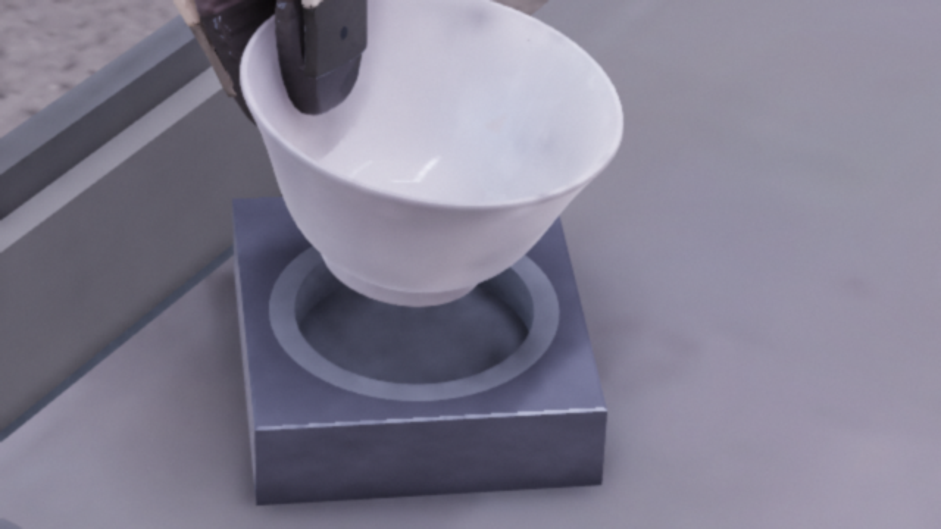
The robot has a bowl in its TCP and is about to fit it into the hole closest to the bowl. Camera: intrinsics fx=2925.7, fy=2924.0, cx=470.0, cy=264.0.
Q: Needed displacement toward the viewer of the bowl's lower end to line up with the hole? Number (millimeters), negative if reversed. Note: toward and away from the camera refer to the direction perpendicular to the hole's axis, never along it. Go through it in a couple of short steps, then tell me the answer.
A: Bottom at (402, 255), hole at (414, 307)
Gap along the axis ≈ 32.7 mm
Pushed straight in, it lands at (400, 331)
Its miss has a component of 23.6 px toward the viewer
Scale that way ≈ 1.8 px/mm
Offset = 23.6 / 1.8 = 13.1 mm
Answer: -13.1
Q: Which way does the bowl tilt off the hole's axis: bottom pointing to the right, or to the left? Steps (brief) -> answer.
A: Bottom at (402, 255)
50 mm back along its center line: (425, 134)
If it were straight, that would be at (404, 133)
The difference has a component of 20.5 px to the right
At about 3.06 px/mm, that's 20.5 / 3.06 = 6.7 mm
Its upper end leans asin(6.7 / 50) = 8° that way, so its bottom points to the left
Answer: left
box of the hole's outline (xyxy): [294, 236, 533, 384]
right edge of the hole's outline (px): (534, 310)
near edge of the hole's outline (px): (412, 384)
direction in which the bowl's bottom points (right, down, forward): [-0.16, 0.79, 0.59]
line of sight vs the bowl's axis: 53°
